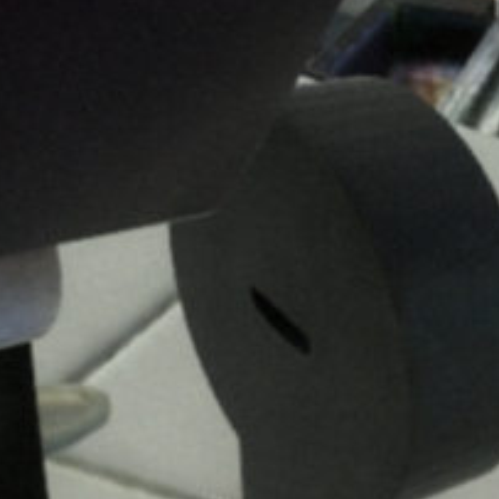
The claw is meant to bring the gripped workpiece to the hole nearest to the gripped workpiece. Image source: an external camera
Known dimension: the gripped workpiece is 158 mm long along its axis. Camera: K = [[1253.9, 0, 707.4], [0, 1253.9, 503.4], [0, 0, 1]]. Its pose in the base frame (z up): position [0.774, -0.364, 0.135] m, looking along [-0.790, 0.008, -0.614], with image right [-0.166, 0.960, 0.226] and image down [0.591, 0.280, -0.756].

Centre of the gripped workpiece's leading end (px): [108, 400]
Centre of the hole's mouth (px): [279, 321]
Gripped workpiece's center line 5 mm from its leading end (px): [58, 415]
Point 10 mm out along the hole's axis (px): [192, 344]
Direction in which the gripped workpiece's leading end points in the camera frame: [0.69, -0.35, 0.64]

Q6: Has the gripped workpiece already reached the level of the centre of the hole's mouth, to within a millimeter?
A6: No
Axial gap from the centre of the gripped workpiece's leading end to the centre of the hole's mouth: 19.1 mm
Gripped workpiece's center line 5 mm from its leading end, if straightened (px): [58, 415]
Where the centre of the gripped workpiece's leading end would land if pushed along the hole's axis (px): [278, 352]

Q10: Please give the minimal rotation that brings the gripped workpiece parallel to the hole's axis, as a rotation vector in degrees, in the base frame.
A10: [-1, -1, 1]

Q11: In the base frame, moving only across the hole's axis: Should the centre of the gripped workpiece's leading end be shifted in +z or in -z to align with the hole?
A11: +z

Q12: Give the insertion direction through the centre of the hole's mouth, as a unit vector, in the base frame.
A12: [-0.83, 0.56, 0.00]

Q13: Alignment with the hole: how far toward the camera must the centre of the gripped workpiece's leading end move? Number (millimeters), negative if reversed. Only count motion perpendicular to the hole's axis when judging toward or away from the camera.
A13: 2.5

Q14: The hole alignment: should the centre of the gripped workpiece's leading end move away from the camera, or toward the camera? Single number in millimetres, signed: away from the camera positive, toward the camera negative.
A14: -2.5

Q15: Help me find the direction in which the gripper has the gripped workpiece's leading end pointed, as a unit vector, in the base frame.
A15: [-0.82, 0.57, 0.02]

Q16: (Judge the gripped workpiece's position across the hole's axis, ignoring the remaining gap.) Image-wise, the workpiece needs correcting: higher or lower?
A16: Higher

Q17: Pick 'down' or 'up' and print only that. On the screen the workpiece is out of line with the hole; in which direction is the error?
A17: down
